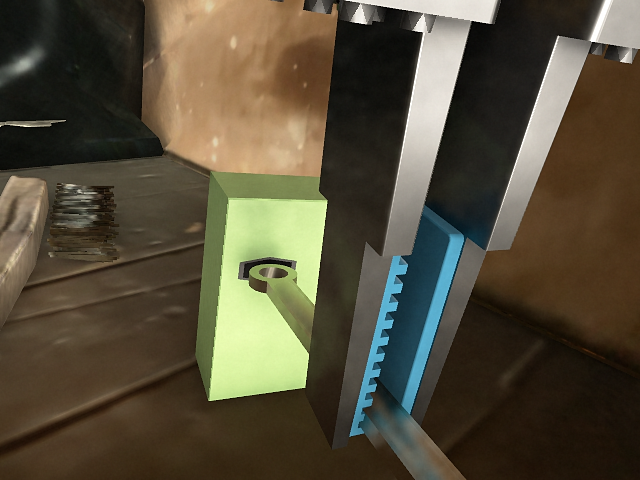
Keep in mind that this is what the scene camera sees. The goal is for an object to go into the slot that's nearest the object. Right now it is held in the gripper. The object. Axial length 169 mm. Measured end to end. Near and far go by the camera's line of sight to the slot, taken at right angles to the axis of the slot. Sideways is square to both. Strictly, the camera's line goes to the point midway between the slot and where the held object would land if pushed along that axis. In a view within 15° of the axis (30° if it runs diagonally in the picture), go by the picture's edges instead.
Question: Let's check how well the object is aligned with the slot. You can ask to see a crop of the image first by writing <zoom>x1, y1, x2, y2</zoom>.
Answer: <zoom>160, 190, 360, 390</zoom>
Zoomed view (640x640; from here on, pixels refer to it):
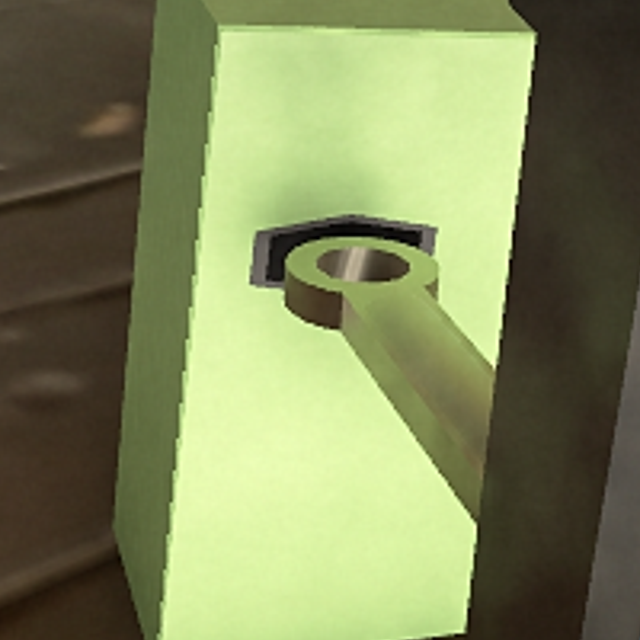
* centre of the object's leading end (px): [339, 255]
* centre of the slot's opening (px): [345, 255]
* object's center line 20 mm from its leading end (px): [395, 326]
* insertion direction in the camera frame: [-0.38, -0.40, 0.83]
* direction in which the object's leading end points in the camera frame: [-0.38, -0.32, 0.87]
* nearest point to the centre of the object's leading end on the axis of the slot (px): [370, 296]
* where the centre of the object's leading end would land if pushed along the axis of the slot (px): [314, 215]

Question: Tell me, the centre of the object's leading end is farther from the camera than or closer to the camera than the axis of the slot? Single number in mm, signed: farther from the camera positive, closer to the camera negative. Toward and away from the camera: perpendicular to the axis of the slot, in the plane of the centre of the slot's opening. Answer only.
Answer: -7.0

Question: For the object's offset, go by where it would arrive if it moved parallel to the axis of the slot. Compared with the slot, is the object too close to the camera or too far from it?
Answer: Too close

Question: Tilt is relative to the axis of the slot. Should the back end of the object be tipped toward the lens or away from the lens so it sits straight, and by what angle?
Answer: Away from the lens, 5°

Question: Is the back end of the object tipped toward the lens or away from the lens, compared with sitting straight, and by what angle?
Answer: Toward the lens, 5°

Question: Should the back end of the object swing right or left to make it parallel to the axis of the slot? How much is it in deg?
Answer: 3° left

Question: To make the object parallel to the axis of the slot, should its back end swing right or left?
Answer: left
